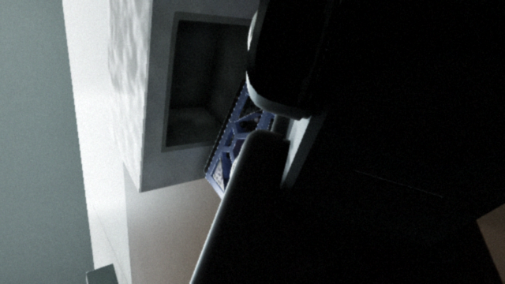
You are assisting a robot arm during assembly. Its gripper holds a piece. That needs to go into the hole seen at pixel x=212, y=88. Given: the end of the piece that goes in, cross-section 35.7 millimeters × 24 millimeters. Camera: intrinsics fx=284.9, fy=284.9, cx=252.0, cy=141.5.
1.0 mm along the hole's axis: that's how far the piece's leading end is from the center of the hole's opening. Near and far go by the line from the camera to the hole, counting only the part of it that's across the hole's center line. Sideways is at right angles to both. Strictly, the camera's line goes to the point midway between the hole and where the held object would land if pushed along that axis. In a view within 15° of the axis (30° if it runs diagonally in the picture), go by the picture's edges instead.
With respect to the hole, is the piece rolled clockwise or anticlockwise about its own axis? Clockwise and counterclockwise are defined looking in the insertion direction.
clockwise
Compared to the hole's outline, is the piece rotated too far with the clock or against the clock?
with
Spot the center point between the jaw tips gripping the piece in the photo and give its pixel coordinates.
(294, 169)
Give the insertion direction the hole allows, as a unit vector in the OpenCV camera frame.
[-0.56, -0.53, 0.63]
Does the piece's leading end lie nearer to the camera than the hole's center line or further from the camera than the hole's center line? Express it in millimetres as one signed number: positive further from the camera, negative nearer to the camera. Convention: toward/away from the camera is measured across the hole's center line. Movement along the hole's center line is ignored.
21.3
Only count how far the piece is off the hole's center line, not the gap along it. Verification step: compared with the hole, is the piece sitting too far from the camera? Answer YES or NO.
YES
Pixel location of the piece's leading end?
(246, 129)
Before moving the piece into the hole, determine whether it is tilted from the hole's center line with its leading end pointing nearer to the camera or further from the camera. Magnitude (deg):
0.1 deg nearer
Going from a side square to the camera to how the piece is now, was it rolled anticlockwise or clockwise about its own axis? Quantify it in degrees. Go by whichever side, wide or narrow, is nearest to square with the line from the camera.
25.6 deg anticlockwise
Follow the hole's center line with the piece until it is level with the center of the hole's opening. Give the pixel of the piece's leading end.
(244, 128)
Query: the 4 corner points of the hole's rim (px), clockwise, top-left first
(178, 15), (262, 27), (235, 137), (164, 147)
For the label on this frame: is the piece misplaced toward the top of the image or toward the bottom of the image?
Bottom
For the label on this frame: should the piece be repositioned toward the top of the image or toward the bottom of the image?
Top
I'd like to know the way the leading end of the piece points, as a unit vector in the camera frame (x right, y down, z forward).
[-0.57, -0.53, 0.63]
